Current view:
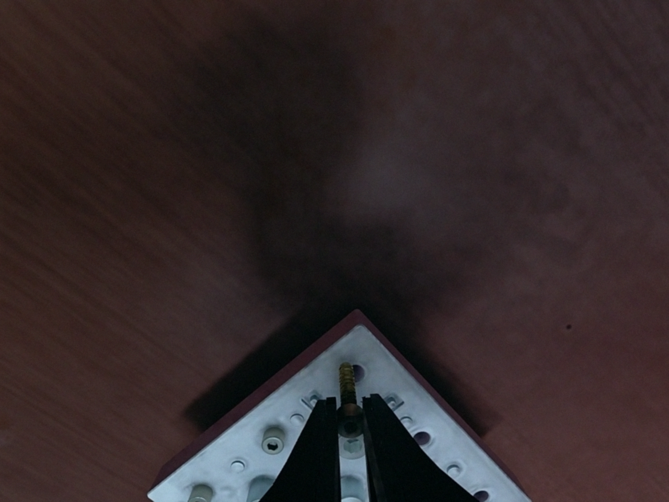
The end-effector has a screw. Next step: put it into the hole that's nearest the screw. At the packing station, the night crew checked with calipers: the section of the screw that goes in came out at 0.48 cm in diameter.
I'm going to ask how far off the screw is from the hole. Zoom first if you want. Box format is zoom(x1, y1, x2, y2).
zoom(280, 300, 430, 450)
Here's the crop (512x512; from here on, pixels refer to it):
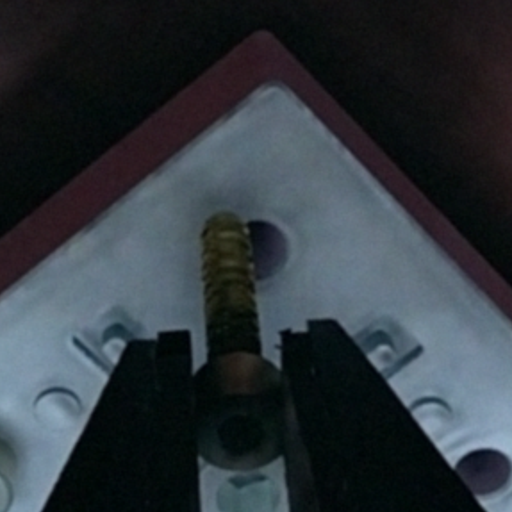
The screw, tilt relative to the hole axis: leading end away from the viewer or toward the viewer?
Toward
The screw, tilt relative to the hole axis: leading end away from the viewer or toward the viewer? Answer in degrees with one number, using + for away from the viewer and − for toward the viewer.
-4
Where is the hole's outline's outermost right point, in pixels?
(287, 245)
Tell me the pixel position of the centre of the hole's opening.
(255, 250)
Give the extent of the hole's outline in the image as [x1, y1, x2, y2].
[223, 222, 286, 277]
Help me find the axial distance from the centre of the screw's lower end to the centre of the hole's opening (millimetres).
1.9
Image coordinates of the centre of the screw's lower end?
(223, 225)
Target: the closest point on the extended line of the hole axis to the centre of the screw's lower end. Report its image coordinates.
(257, 262)
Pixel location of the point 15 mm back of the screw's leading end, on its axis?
(233, 340)
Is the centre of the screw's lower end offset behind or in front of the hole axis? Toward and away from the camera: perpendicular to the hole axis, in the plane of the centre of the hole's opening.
In front
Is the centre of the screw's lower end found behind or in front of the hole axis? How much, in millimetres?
4.8 mm in front
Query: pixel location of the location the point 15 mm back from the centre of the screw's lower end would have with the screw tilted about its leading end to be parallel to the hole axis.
(235, 331)
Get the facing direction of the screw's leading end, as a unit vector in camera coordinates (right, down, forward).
[-0.02, -0.33, 0.94]
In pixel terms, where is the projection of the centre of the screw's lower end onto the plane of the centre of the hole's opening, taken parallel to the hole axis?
(222, 213)
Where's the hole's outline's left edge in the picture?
(223, 254)
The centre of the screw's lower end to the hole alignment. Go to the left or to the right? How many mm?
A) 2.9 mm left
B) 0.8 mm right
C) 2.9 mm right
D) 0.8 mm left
C
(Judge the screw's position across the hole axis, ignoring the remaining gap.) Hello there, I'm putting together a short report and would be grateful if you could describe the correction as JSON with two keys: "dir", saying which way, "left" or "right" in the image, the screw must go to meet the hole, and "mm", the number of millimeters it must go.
{"dir": "right", "mm": 2.9}
